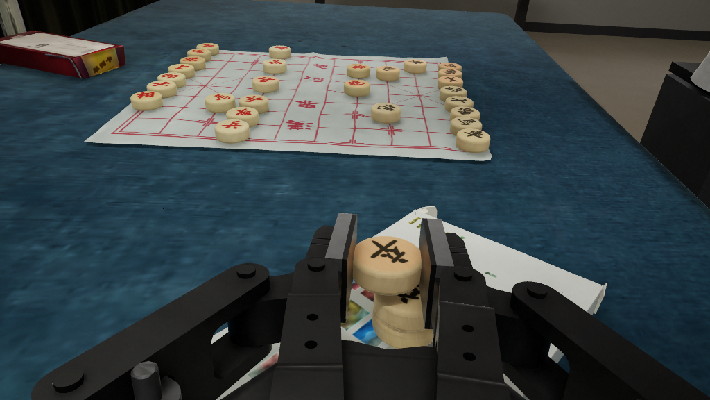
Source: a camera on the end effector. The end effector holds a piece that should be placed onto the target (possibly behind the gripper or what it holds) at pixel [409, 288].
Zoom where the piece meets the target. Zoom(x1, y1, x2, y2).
zoom(300, 180, 500, 380)
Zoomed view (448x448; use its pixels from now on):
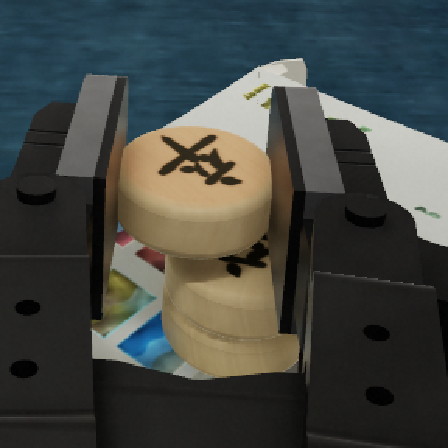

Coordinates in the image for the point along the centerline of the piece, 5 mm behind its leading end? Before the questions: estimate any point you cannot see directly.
(194, 188)

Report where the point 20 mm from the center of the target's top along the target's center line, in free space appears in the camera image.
(258, 143)

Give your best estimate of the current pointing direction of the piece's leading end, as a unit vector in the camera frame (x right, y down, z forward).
[-0.03, 0.89, 0.45]

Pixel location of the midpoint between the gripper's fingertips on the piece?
(196, 153)

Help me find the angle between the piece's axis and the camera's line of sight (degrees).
54.5

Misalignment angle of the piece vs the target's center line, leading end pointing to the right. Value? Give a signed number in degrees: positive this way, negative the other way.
1.3

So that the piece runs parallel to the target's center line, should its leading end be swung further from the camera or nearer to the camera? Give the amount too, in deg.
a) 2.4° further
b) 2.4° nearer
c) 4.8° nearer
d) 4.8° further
d

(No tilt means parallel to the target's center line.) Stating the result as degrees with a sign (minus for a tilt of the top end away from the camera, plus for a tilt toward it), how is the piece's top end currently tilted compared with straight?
-4.8°

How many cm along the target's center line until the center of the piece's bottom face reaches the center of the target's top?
0.5 cm

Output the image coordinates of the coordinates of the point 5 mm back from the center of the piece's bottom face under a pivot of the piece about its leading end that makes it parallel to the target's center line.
(194, 190)
